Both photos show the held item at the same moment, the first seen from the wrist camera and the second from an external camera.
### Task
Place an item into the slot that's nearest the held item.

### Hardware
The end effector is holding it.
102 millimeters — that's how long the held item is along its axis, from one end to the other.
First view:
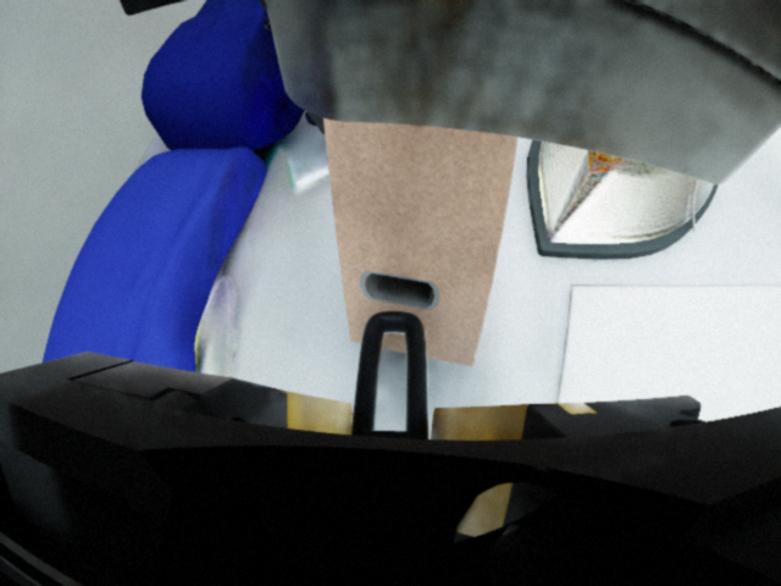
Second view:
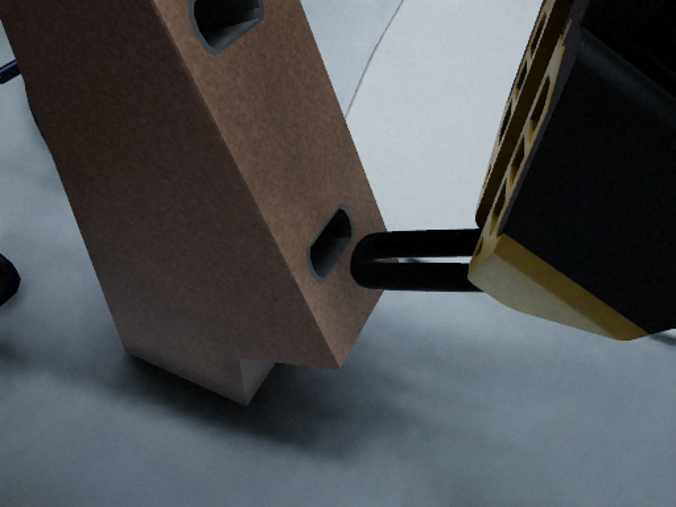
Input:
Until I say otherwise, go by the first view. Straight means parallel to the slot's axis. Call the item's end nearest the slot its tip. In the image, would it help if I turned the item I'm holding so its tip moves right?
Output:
Yes
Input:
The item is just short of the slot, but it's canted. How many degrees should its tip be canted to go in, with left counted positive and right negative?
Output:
-15°
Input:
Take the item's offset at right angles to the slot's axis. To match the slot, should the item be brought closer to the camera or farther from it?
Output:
Closer
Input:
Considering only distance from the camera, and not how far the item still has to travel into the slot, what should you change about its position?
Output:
Move it closer to the camera
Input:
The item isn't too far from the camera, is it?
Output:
Yes, it is.
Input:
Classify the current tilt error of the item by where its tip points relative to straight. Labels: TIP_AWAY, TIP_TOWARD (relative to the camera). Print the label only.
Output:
TIP_TOWARD
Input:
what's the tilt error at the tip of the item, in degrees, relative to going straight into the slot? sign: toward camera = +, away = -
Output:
+6°
